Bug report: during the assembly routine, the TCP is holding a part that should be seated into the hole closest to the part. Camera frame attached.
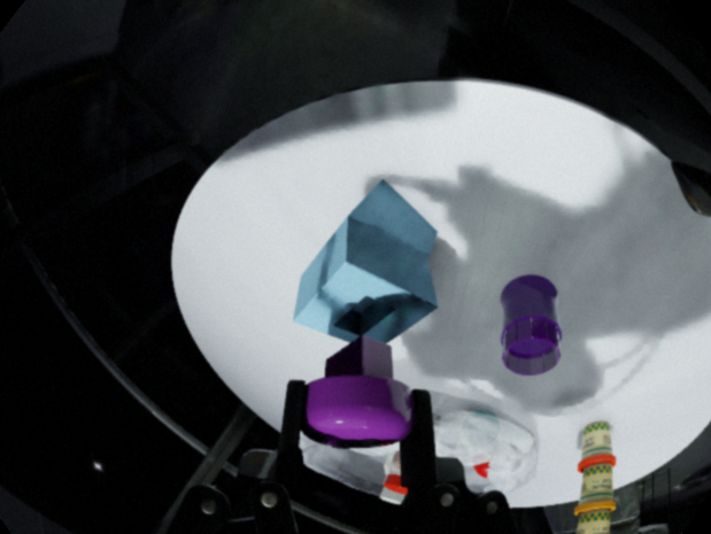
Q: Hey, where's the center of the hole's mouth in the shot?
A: [363, 317]
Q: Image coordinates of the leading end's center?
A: [357, 352]
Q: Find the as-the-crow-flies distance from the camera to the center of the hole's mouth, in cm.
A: 15.1 cm
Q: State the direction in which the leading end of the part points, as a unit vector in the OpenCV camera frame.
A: [0.03, -0.72, 0.69]
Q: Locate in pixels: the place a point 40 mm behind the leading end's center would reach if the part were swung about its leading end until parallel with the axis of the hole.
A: [356, 443]
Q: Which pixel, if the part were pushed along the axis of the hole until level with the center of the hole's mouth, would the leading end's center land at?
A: [357, 305]
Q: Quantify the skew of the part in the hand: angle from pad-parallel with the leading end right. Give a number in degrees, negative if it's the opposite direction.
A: 0
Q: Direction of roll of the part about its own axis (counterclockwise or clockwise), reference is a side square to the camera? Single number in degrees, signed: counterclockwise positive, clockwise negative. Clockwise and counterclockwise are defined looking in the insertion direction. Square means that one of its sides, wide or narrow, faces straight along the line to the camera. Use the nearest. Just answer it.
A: -36
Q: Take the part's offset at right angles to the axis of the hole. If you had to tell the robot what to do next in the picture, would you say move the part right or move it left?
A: I'd say move it right.
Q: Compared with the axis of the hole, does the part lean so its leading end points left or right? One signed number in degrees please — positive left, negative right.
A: 0
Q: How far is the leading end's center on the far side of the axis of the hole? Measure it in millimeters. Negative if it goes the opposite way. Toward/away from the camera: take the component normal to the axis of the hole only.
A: -10.1
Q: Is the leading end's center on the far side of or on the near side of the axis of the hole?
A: near side
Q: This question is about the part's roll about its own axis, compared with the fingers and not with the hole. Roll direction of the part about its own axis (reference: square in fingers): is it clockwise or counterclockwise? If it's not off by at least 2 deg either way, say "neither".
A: clockwise
